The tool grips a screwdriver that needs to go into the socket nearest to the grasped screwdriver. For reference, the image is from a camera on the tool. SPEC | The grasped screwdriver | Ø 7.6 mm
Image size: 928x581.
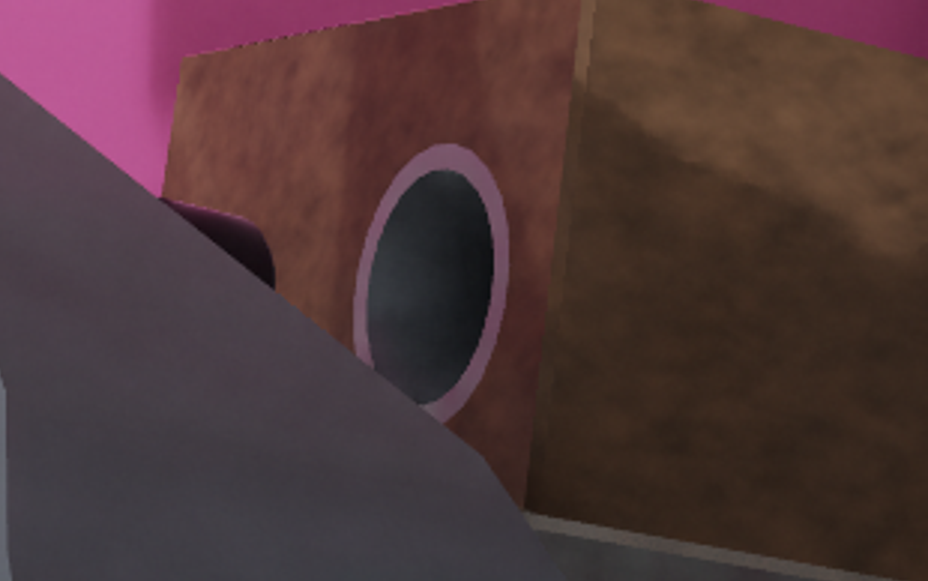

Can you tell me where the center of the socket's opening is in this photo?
[427, 286]

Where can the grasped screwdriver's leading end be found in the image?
[239, 291]

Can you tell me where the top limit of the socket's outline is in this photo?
[448, 167]

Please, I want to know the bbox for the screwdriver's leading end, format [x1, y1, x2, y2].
[198, 218, 282, 365]

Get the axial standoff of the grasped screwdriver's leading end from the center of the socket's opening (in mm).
10.2 mm

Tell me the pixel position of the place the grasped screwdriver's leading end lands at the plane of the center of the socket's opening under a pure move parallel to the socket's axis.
[422, 328]

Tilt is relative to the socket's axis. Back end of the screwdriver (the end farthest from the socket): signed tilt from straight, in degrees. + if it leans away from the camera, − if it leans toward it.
-7°

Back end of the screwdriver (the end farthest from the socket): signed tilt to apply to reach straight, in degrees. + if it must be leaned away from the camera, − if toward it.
7°

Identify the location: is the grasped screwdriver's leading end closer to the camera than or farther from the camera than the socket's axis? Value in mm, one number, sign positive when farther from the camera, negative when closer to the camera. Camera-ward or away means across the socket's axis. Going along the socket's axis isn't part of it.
-0.2
